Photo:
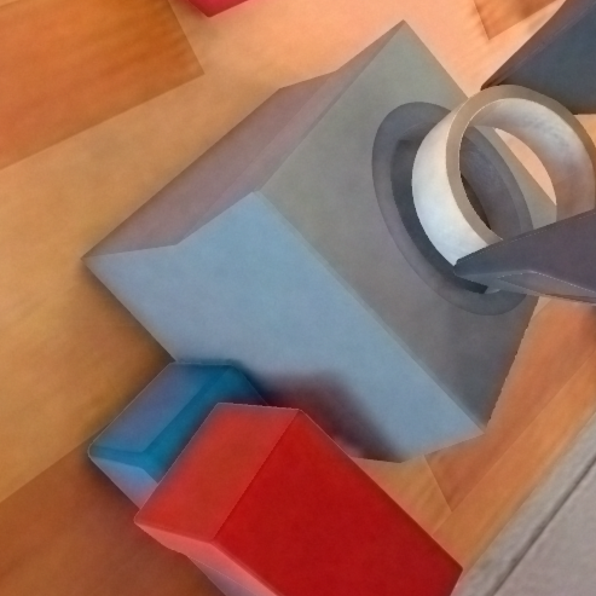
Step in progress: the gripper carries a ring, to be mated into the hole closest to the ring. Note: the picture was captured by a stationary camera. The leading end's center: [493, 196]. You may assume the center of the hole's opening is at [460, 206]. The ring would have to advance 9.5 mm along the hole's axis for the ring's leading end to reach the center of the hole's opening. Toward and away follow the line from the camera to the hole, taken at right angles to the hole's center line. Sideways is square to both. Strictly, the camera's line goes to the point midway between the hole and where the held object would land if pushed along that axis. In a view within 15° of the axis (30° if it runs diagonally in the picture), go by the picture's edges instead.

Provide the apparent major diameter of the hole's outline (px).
186 px

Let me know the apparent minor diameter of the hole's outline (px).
108 px

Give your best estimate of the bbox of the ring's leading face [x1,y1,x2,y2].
[411, 112, 568, 285]

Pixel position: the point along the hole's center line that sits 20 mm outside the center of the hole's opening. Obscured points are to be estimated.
[527, 169]

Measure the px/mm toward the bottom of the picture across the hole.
4.5

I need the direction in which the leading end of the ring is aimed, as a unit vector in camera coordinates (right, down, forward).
[-0.50, 0.24, 0.83]

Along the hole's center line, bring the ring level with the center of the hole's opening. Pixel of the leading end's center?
[462, 214]

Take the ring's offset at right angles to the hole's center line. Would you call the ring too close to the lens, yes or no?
Yes

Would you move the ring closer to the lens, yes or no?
No

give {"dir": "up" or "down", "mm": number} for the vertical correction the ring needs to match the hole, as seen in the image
{"dir": "up", "mm": 1.7}

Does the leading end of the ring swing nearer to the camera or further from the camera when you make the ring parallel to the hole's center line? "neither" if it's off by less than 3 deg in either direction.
nearer
